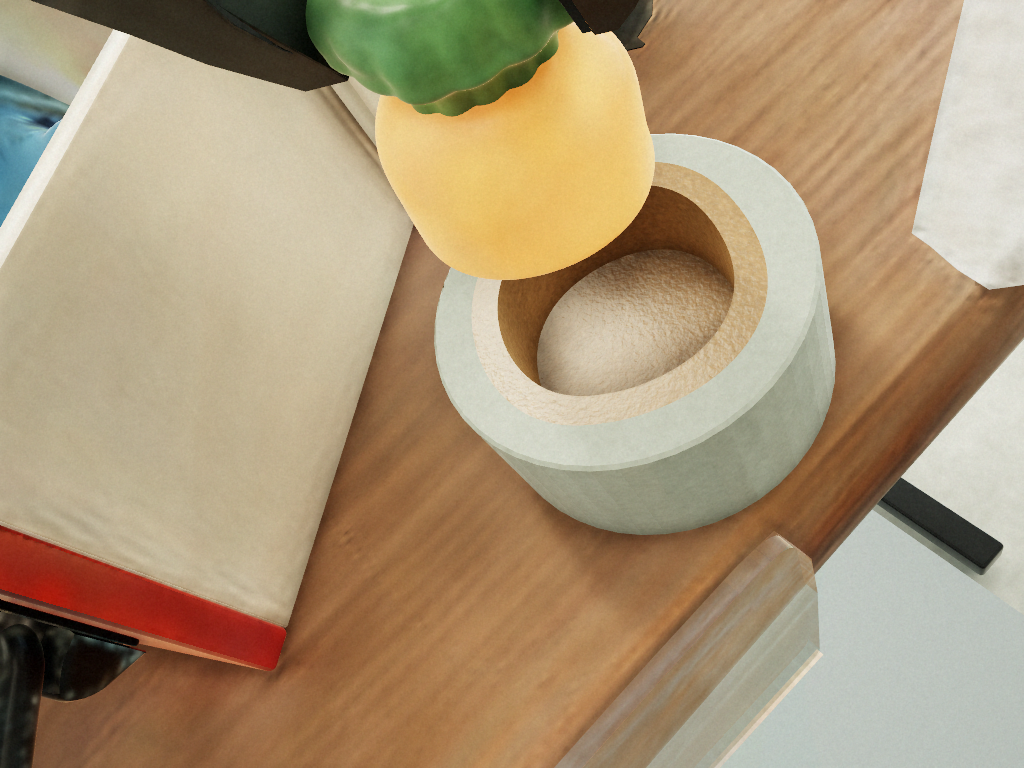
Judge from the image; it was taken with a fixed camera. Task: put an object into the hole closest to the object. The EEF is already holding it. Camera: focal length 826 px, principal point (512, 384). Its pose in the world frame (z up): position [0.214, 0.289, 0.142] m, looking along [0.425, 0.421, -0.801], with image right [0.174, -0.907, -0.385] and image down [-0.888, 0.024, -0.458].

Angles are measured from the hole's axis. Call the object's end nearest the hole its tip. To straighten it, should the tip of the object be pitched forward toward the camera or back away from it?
The tip should be pitched forward toward the camera.
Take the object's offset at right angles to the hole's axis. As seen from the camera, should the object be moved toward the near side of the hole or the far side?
near
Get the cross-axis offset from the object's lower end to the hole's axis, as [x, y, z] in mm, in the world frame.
[-5.2, -5.9, 0.0]
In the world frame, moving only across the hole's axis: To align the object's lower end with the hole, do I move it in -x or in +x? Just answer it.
-x
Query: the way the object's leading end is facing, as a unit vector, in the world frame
[0.09, 0.12, -0.99]
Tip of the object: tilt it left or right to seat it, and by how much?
Right by 3°
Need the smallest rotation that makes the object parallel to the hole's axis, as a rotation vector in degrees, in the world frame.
[-7, 5, 0]
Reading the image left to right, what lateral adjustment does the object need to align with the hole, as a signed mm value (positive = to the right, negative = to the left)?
+2.5 mm
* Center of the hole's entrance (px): (609, 284)
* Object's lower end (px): (530, 171)
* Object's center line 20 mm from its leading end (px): (489, 78)
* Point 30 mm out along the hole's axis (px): (547, 165)
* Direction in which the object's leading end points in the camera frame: [0.29, 0.38, 0.88]
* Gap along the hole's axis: 0.0239 m
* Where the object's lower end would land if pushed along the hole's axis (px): (580, 262)
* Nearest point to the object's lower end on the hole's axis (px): (562, 193)
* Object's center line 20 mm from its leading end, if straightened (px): (475, 70)
